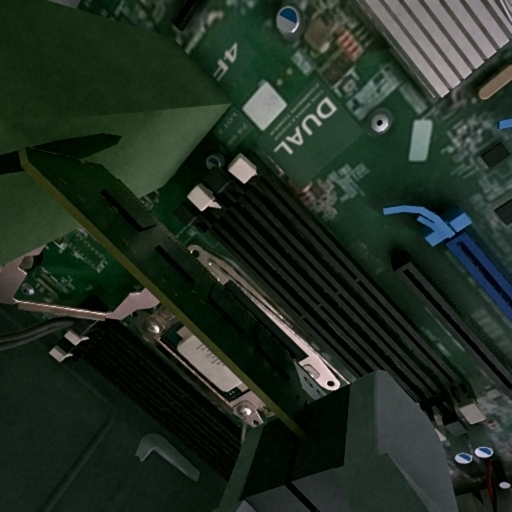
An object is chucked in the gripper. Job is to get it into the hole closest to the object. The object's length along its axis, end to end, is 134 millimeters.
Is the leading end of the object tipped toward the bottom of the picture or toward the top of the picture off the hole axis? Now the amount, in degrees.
1° up
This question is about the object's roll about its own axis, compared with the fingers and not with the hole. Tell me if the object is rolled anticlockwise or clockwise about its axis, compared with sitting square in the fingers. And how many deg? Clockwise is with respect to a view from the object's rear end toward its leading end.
24° clockwise
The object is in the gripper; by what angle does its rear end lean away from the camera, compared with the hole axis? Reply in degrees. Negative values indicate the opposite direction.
1
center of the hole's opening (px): [60, 152]
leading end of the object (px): [66, 158]
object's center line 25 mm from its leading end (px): [169, 262]
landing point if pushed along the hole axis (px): [55, 147]
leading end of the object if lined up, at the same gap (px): [71, 162]
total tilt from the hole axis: 1°
